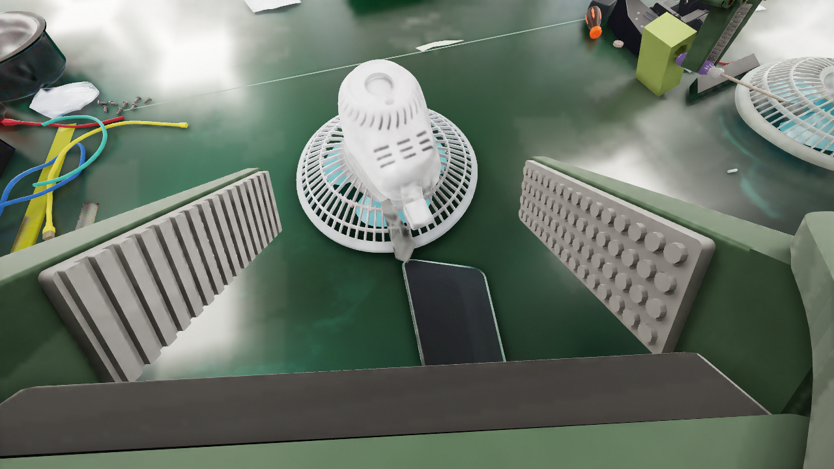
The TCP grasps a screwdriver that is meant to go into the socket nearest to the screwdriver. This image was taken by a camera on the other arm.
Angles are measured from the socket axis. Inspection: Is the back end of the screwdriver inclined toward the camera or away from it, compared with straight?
The back end is inclined 5° toward the camera.
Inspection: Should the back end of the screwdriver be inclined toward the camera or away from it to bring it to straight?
The back end should be inclined 5° away from the camera.
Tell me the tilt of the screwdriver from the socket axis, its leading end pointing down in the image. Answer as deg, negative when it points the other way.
9
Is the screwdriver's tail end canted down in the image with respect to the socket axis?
no
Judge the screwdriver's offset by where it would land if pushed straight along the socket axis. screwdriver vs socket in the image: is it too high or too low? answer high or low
low
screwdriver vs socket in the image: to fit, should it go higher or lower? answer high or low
high
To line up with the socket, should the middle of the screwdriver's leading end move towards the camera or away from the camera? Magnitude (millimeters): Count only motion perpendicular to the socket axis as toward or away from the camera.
Can't tell exactly from this view: probably between 15.0 mm towards and 3.0 mm towards. A closer look or another angle would help.
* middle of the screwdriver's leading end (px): [679, 57]
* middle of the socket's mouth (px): [680, 51]
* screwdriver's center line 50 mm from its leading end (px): [712, 71]
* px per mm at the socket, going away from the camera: 0.4
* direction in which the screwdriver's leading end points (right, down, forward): [-0.30, -0.72, 0.63]
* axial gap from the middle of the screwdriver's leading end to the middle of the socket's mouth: 2.9 mm
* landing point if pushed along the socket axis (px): [677, 56]
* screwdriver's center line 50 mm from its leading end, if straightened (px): [707, 77]
